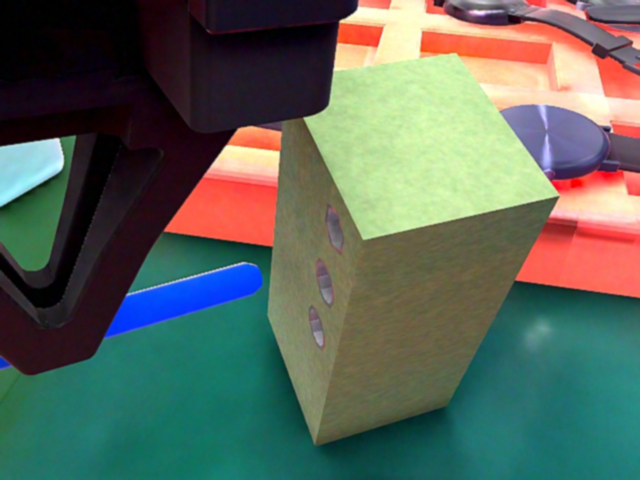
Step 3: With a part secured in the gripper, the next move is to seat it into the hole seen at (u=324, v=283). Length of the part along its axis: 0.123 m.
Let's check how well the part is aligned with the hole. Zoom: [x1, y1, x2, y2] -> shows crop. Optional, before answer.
[120, 160, 390, 430]
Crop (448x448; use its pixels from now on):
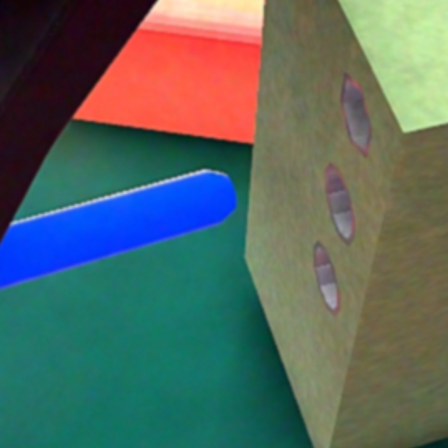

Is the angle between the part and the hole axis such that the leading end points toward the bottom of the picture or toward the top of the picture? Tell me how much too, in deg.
3.0 deg up

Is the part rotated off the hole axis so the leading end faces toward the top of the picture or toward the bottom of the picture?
up

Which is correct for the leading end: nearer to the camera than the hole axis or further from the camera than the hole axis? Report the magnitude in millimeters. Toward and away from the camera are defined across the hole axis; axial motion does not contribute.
10 mm further

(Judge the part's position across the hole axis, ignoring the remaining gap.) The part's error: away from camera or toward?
Away from the camera.

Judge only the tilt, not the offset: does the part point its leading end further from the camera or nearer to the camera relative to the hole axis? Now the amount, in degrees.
8.4 deg further

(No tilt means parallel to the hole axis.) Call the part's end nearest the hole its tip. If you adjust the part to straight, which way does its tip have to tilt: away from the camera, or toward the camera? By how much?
Toward the camera, 8.4 degrees

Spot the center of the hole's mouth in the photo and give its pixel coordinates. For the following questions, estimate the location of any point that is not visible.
[339, 204]

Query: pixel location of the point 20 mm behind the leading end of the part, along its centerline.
[92, 231]

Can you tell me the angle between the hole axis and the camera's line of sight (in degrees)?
73.9

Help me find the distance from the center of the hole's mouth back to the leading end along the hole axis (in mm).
13

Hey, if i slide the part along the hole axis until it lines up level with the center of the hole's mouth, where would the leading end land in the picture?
[311, 172]
